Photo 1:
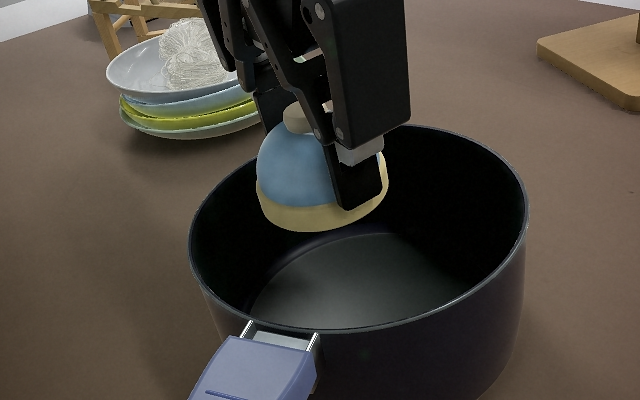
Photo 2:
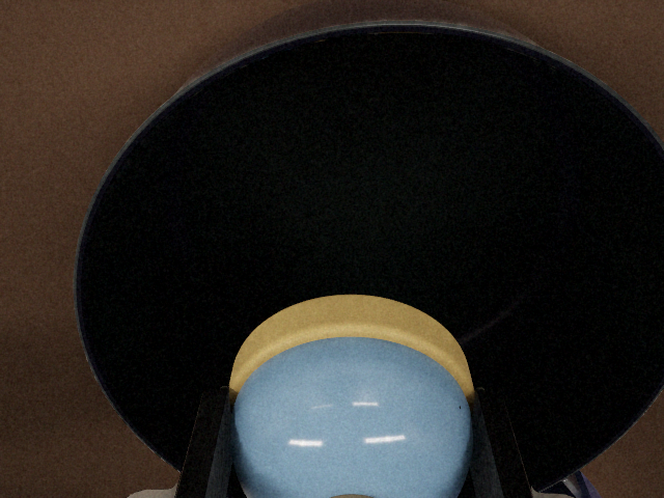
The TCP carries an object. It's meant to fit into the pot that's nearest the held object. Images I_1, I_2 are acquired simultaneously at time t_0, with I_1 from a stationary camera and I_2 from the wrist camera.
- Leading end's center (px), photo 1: x=324, y=191
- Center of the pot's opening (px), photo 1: x=351, y=205
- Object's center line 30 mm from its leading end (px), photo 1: x=311, y=140
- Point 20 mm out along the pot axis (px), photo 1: x=346, y=171
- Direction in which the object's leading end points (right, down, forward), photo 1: [0.20, 0.80, 0.57]
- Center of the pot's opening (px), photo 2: x=383, y=341
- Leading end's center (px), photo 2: x=350, y=386
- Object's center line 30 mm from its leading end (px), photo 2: x=351, y=482
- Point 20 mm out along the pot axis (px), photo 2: x=388, y=393
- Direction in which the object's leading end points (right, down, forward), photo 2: [0.02, -0.54, 0.84]
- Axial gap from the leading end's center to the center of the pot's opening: 8.3 mm
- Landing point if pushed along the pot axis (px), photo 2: x=349, y=366
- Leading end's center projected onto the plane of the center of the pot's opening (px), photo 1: x=327, y=204
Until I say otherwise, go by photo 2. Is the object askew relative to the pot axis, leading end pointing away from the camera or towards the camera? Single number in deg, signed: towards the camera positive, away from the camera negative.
+2
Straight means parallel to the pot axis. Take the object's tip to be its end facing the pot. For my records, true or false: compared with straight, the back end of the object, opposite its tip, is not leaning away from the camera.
False
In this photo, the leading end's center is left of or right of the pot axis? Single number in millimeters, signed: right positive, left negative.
-9.9
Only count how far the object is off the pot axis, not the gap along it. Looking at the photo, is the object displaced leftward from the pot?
Yes
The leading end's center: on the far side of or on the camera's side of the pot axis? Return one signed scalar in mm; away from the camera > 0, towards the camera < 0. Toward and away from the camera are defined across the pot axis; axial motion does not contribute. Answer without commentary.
+8.3
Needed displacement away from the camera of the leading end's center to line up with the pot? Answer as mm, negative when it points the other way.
-8.3
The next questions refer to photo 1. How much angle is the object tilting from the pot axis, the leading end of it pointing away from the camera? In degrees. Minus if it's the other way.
+1
